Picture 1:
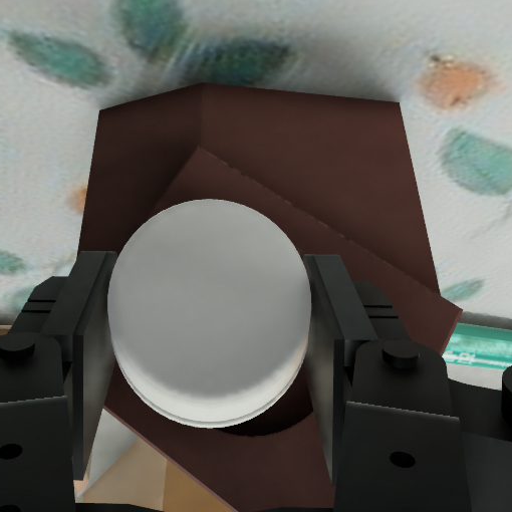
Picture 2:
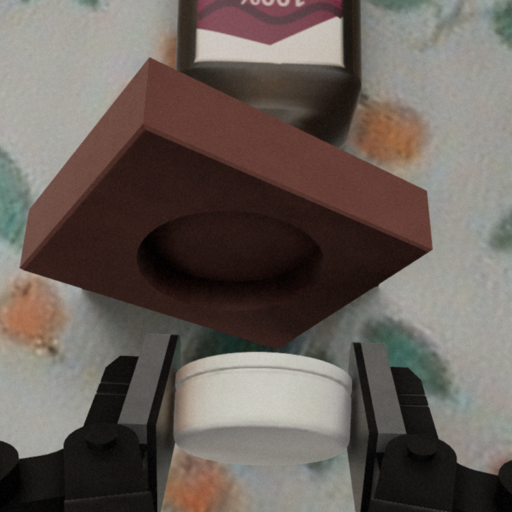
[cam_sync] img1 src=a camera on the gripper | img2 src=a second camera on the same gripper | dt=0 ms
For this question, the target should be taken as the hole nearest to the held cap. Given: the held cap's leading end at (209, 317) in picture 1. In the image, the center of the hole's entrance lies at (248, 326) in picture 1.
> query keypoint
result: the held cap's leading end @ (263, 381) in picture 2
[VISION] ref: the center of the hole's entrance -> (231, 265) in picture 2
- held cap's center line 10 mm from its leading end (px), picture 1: (209, 300)
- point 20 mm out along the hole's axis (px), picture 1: (249, 309)
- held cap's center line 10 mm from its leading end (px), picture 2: (262, 427)
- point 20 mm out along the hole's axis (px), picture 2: (229, 342)
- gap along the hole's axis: 30.9 mm
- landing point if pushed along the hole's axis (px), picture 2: (264, 257)
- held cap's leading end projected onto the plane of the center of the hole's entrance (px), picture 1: (214, 344)
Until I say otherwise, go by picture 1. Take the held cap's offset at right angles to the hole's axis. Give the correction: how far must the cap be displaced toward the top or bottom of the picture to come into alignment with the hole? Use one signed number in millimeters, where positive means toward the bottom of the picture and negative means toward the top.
-3.5 mm
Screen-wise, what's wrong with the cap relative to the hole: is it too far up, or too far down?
It's too far down on the screen.
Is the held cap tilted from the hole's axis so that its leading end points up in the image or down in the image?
down
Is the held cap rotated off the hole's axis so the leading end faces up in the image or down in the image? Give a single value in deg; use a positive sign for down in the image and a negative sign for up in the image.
7
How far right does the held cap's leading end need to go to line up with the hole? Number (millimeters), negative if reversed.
7.7
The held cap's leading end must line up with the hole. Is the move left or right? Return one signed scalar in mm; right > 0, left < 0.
7.7
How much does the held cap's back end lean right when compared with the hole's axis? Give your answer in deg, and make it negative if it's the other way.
1
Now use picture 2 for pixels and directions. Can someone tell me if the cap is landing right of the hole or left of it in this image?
It's landing right of it.
